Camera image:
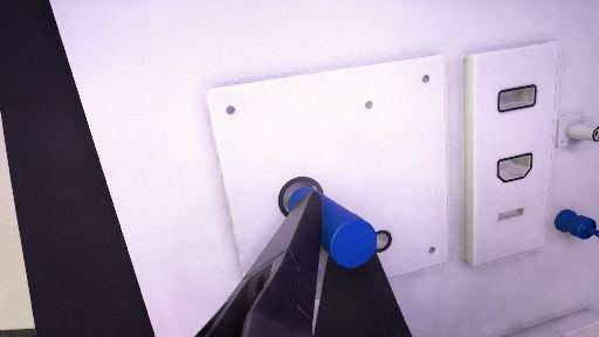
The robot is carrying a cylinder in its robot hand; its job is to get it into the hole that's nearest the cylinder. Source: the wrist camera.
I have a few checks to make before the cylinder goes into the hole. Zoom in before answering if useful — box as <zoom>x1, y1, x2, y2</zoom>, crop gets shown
<zoom>250, 170, 400, 320</zoom>
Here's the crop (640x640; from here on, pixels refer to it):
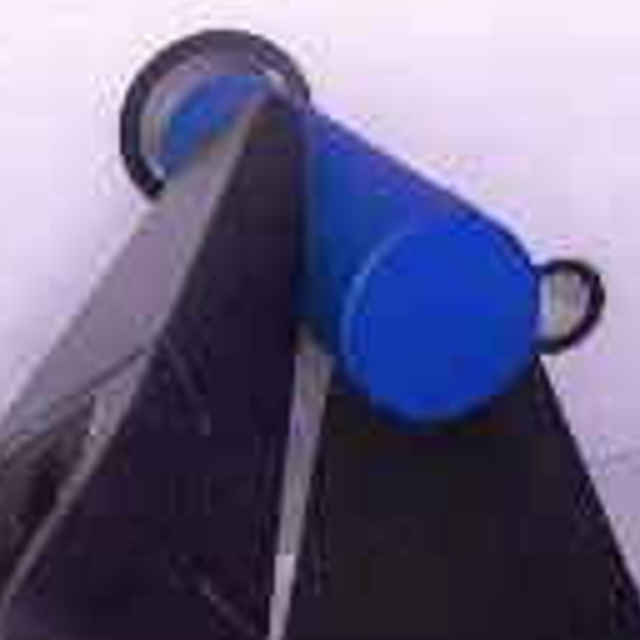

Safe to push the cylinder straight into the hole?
No. Tilt the cylinder's back end 4.3 degrees left and 4.5 degrees down in the image, pivoting on its leading end. Then guide it straight in.
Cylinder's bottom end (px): (232, 146)
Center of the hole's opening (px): (217, 126)
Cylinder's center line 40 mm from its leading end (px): (393, 277)
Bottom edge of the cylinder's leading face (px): (234, 220)
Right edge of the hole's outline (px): (294, 120)
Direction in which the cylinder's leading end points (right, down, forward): [-0.30, -0.16, 0.94]
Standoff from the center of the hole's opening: 6.0 mm
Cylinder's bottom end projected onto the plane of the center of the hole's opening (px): (219, 128)
